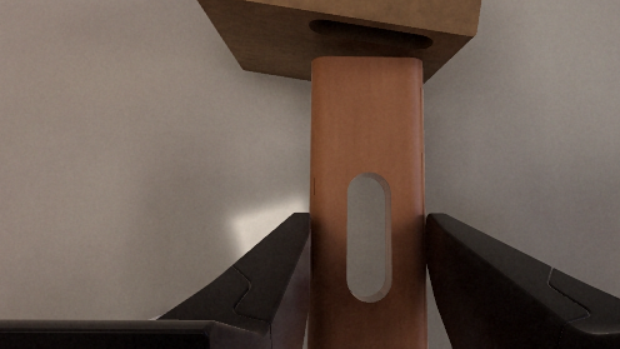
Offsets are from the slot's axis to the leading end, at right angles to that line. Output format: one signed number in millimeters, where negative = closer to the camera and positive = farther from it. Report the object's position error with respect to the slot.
10.4
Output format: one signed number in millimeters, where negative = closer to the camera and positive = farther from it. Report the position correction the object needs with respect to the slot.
-10.4
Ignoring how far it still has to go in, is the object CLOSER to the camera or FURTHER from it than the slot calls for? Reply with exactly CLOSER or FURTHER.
FURTHER
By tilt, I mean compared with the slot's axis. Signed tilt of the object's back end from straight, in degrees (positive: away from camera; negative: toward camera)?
-6°
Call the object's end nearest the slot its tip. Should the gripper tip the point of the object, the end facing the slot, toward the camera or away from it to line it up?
Toward the camera
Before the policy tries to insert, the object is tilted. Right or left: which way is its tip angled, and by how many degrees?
Left, 9 degrees
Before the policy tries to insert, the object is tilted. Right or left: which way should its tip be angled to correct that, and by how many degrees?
Right, 9 degrees
